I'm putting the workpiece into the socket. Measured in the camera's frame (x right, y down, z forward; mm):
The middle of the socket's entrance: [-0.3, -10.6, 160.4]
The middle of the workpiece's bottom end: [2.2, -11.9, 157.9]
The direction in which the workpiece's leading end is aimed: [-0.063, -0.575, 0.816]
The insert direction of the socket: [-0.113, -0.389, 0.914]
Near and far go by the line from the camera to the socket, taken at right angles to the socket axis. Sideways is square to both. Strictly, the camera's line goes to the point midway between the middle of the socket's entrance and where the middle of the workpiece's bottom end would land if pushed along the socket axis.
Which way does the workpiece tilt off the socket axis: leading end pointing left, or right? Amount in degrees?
7 degrees right
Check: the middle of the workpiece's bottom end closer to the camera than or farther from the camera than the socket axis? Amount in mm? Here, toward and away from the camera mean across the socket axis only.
1 mm closer
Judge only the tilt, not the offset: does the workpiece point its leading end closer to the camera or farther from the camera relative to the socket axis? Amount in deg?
11 degrees closer
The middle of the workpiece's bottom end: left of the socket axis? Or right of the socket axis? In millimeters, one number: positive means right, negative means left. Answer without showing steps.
3
